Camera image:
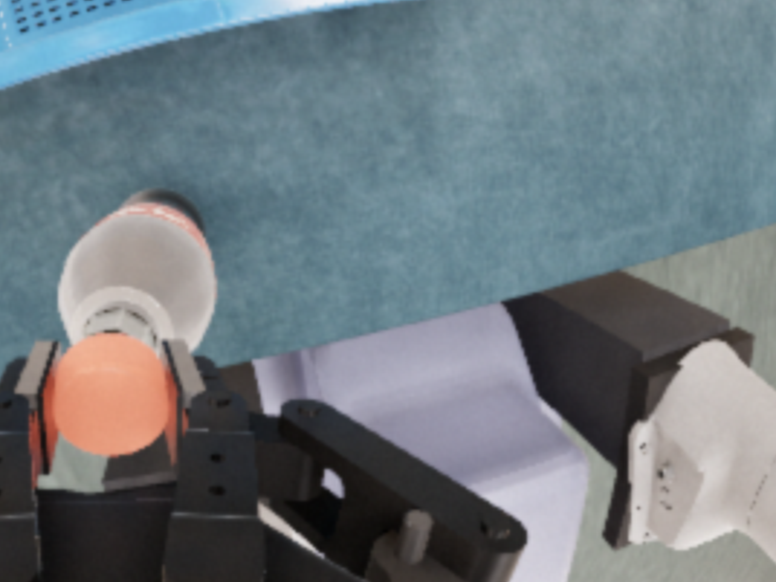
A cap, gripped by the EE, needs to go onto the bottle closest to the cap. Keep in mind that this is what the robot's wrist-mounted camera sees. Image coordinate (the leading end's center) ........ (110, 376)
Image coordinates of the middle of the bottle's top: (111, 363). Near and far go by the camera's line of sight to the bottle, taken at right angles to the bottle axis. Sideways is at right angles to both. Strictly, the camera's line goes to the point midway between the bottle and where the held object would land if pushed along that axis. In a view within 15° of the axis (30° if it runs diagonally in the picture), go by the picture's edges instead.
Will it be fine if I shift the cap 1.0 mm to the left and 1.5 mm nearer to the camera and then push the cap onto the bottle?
No. Tilt the cap's tail end 12° to the left and 8° nearer to the camera, pivoting on its leading end. Then make that move, and push it straight on.
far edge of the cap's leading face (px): (93, 415)
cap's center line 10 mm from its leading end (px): (110, 399)
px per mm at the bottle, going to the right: 3.6
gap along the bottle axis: 5.3 mm
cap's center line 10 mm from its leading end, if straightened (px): (104, 392)
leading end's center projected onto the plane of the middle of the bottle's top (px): (113, 369)
